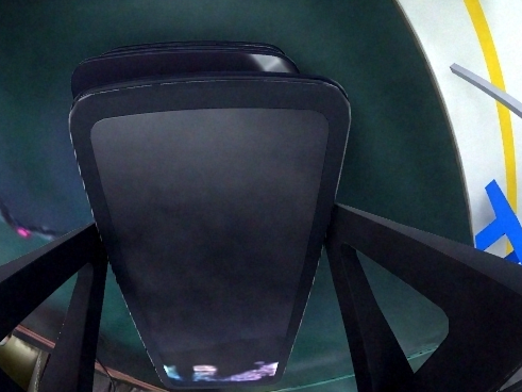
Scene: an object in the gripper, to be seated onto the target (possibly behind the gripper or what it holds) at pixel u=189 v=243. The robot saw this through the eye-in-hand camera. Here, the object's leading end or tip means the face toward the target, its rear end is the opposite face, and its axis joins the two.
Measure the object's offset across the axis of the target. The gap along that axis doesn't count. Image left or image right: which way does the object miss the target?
Image right
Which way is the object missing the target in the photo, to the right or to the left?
It's missing it to the right.
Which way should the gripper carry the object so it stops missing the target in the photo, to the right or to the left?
It should carry it to the left.
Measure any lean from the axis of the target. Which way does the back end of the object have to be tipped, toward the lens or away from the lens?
Away from the lens
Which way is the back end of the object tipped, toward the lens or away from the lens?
Toward the lens
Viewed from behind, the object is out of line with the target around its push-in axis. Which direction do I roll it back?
Clockwise
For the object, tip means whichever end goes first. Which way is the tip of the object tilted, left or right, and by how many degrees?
Left, 6 degrees
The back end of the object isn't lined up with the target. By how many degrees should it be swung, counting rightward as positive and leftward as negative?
-6°
